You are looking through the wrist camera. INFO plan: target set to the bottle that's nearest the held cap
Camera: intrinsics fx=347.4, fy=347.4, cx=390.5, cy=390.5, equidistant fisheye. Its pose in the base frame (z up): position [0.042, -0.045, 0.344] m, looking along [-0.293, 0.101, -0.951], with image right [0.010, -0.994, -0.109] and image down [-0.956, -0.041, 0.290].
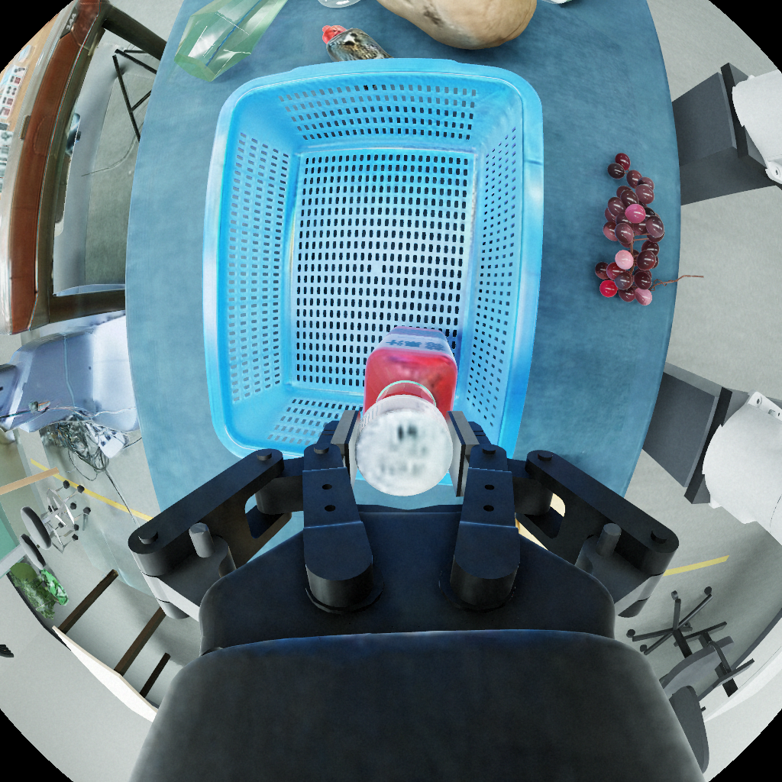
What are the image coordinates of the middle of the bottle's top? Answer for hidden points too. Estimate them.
(403, 422)
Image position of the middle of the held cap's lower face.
(402, 438)
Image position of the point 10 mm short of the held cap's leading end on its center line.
(403, 448)
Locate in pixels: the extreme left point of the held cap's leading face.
(357, 431)
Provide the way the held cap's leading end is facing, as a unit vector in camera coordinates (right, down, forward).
[0.01, -0.29, 0.96]
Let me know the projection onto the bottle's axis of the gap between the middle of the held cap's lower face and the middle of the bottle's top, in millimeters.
29
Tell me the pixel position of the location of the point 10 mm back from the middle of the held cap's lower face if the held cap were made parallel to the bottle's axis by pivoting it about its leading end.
(401, 448)
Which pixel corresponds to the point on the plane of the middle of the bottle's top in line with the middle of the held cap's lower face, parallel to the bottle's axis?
(407, 415)
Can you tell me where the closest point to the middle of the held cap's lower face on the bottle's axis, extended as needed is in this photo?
(398, 447)
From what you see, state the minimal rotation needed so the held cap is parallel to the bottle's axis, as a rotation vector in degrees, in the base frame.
[-6, 0, 0]
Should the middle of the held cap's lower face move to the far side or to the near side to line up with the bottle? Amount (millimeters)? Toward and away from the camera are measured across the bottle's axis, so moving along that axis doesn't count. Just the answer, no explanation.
5 mm to the far side
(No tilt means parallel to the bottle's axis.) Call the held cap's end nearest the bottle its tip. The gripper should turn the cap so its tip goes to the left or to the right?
So the tip goes to the right.
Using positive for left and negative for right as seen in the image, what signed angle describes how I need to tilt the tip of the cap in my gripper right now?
-6°
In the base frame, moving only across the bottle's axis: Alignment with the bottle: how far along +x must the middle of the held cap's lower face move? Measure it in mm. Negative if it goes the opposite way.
-4
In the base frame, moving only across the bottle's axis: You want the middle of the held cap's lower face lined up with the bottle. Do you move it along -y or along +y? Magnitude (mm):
2 mm +y
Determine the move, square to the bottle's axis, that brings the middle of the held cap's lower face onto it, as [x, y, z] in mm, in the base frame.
[-4.4, 2.0, 0.0]
